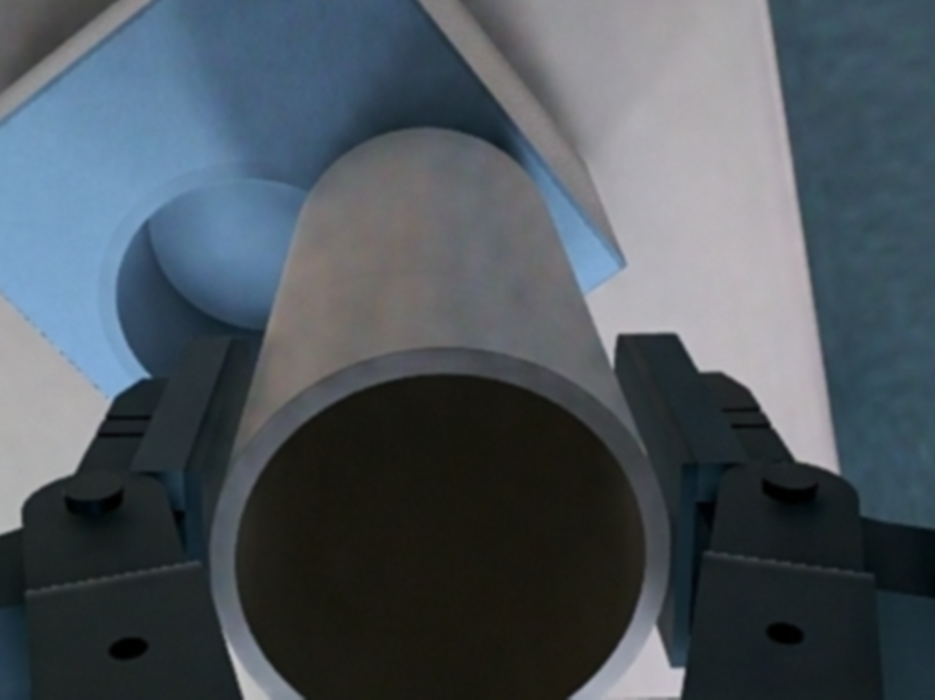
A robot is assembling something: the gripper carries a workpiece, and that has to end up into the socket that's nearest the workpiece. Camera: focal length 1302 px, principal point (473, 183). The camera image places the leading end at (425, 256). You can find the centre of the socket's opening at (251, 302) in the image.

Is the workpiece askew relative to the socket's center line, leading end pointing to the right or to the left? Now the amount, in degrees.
1° right
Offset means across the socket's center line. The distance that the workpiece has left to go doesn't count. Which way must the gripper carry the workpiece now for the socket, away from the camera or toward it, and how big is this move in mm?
Away from the camera, 14 mm.
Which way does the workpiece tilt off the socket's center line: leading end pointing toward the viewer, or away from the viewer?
Away
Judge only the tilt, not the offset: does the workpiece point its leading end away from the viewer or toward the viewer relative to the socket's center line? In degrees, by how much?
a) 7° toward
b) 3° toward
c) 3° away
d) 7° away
d
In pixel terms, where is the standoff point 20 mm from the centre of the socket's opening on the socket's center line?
(239, 358)
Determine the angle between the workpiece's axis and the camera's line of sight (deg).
18
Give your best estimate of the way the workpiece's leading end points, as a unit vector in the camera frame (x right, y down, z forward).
[-0.05, -0.25, 0.97]
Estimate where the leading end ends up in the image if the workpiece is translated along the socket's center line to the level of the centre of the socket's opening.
(424, 244)
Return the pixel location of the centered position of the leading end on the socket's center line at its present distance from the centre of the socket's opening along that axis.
(248, 316)
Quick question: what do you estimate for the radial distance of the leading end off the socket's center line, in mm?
32
